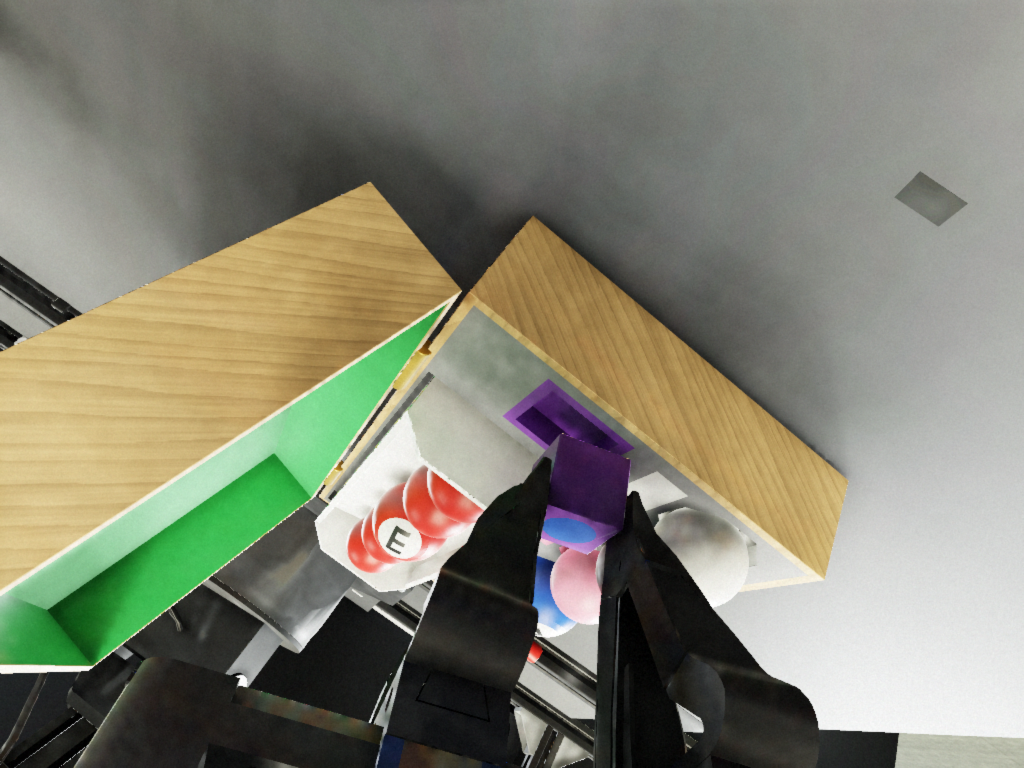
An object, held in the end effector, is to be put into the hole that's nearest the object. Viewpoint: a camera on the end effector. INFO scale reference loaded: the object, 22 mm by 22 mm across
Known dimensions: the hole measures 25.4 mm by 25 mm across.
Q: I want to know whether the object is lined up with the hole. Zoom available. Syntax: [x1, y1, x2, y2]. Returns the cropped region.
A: [470, 300, 730, 560]
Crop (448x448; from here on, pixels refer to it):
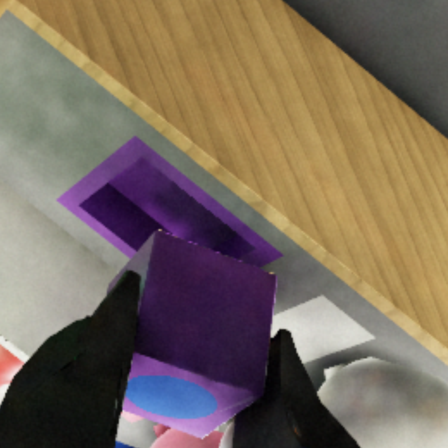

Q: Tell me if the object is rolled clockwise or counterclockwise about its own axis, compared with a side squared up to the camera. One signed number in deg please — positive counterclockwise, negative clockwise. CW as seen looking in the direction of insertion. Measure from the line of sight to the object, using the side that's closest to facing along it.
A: -20

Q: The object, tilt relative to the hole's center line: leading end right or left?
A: Left

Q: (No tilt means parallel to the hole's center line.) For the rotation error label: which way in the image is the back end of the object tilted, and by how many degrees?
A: Right, 16°

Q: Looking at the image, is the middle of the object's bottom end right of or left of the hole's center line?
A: Right

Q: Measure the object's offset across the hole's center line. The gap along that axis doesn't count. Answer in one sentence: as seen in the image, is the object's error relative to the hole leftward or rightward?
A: Its error is rightward.

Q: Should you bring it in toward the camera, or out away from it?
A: Out away from it

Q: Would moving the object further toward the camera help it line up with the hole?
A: No

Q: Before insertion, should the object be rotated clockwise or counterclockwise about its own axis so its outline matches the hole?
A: Clockwise

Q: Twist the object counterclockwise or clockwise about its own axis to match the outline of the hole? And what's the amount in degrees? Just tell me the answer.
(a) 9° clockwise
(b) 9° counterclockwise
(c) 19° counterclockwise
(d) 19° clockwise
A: a

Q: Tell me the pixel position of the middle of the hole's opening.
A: (163,226)

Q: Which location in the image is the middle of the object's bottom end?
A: (190,278)

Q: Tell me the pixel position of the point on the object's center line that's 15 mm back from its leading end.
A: (176,357)

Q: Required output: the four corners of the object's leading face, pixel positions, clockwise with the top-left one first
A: (156,226), (279,273), (220,324), (108,282)

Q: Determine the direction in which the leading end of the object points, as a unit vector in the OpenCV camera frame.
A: [0.21, -0.78, 0.59]

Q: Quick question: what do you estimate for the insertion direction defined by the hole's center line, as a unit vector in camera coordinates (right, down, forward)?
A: [0.47, -0.69, 0.54]

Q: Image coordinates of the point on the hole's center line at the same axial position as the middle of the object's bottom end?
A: (144,259)

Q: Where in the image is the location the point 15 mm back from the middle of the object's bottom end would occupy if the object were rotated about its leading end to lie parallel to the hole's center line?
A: (152,348)

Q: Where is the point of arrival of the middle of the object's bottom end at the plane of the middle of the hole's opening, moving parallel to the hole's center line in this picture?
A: (209,244)
